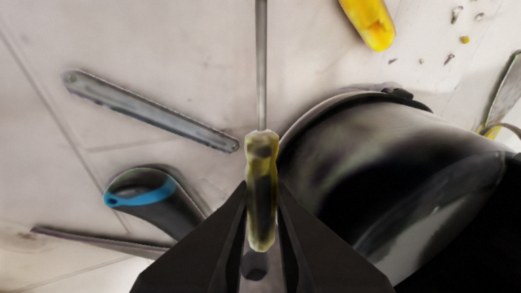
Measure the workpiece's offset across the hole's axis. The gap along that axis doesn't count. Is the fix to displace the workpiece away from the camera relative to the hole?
No
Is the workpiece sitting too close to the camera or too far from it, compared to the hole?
Too far
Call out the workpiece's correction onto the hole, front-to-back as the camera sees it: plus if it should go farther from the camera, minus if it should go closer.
-6 mm
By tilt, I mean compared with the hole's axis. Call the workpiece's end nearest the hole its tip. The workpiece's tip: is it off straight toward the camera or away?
Toward, by 8°.
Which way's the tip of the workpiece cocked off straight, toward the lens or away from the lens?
Toward
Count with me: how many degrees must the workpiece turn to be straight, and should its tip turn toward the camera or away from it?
8 degrees, away from the camera.
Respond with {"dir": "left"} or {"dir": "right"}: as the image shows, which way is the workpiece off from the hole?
{"dir": "right"}
